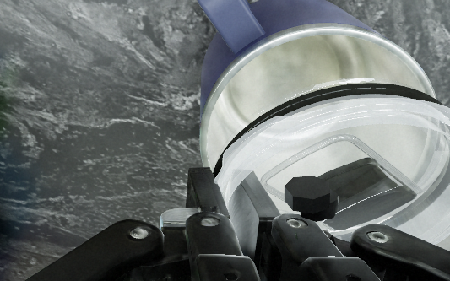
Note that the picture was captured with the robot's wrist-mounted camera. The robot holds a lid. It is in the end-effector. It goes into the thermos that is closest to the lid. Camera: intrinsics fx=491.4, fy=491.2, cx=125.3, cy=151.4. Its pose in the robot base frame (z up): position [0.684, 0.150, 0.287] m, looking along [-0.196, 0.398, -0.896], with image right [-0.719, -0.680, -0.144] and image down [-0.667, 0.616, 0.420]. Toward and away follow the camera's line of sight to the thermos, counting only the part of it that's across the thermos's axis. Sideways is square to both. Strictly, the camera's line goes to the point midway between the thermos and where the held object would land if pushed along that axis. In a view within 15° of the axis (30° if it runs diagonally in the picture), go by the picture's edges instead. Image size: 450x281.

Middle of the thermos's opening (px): (314, 142)
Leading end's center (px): (324, 164)
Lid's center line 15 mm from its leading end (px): (336, 196)
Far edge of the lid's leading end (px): (354, 219)
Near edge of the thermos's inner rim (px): (268, 49)
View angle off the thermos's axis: 26°
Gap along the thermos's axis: 18 mm
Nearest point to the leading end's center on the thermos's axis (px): (324, 162)
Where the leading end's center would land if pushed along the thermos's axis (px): (314, 143)

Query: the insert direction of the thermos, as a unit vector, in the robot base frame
[0.00, 0.00, -1.00]

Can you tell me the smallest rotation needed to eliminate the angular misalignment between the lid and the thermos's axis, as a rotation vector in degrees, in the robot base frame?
[9, 20, 0]

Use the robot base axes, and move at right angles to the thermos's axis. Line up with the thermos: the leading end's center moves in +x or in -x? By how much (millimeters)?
0 mm

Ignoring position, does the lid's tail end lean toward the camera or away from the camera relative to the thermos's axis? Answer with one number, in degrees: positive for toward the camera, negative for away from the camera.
-21

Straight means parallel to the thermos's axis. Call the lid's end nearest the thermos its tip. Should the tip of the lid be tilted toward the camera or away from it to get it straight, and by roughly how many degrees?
Away from the camera, 21°

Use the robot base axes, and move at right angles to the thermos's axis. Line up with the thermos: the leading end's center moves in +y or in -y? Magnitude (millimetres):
-y, 1 mm
